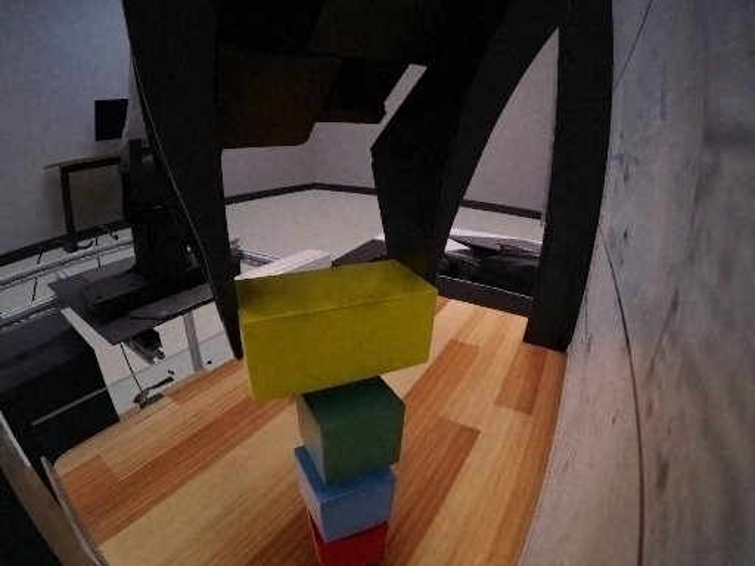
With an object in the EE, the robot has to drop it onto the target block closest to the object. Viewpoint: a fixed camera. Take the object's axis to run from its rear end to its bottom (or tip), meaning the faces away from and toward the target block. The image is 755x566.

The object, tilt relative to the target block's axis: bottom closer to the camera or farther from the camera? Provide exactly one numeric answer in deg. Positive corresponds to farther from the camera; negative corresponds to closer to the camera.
2.5

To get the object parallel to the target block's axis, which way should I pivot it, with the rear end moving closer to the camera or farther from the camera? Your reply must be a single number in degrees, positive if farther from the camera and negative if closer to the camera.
2.5

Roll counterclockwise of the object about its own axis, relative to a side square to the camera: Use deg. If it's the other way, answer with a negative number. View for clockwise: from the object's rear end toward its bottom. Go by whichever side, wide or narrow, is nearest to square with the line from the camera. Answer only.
19.6

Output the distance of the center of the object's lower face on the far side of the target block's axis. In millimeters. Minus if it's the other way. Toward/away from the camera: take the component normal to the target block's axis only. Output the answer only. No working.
8.5

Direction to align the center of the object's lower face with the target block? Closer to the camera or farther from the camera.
closer

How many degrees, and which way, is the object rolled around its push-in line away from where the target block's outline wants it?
1.8° clockwise.

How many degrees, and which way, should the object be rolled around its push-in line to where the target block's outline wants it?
1.8° counterclockwise.

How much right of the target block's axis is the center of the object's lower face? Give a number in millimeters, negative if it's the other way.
-4.6

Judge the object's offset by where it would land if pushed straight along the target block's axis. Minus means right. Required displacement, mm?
-4.6 mm

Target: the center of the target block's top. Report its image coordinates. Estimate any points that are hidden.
(347, 390)

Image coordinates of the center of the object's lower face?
(332, 359)

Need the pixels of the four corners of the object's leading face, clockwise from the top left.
(240, 353), (391, 324), (429, 363), (254, 405)

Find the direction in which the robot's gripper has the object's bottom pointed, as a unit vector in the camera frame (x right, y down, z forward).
[-0.05, 0.91, 0.40]

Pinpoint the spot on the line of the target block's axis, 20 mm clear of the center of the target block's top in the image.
(346, 339)

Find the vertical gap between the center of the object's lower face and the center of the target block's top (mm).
6.9 mm

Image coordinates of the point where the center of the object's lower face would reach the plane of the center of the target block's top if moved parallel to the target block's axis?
(333, 376)
